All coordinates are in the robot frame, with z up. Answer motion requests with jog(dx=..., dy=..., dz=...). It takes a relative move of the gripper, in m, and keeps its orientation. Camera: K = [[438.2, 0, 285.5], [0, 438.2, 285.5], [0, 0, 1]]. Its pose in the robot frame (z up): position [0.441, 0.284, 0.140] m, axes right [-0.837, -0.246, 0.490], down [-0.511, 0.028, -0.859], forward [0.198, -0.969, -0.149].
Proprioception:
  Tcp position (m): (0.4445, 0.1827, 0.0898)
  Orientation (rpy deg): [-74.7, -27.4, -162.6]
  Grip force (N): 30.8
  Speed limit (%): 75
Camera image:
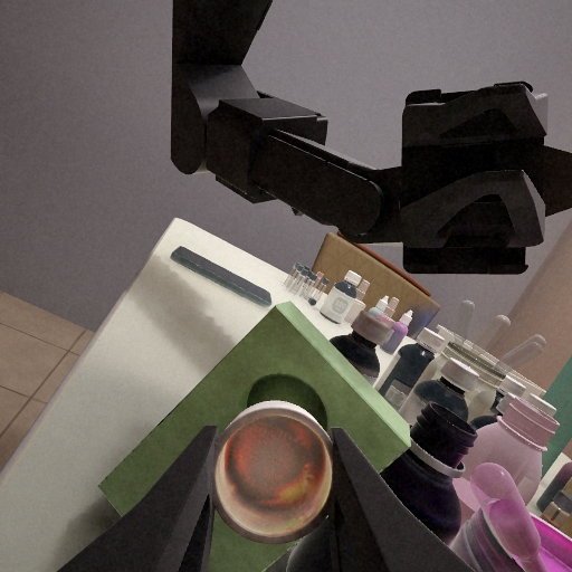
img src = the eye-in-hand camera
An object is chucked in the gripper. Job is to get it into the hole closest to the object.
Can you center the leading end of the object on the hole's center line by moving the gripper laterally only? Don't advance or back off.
jog(dx=0.0048, dy=0.0000, dz=-0.0054)
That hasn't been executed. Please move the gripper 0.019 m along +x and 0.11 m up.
jog(dx=0.0190, dy=0.0000, dz=0.1100)
